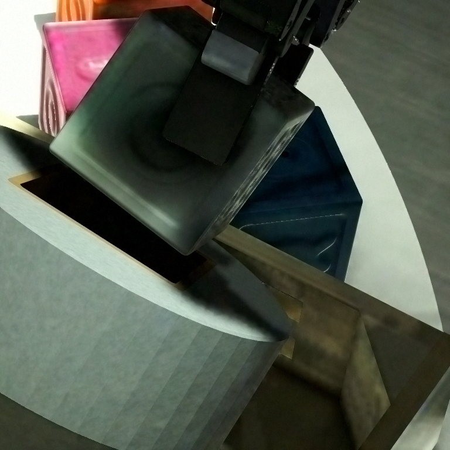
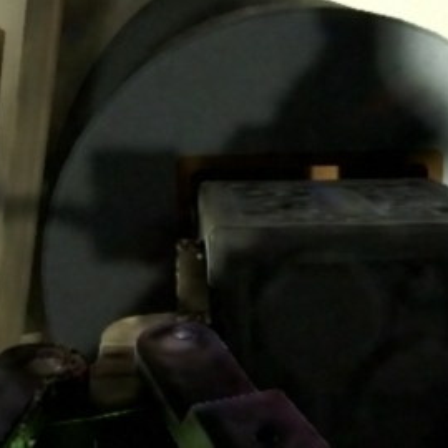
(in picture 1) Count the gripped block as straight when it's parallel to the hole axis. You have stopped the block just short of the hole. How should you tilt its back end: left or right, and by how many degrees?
Left, 5°
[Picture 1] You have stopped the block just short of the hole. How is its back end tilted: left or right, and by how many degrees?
Right, 5°
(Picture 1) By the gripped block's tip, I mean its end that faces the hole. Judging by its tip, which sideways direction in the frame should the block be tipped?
Right
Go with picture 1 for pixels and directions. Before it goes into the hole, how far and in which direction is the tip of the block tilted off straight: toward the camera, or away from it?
3° away from the camera
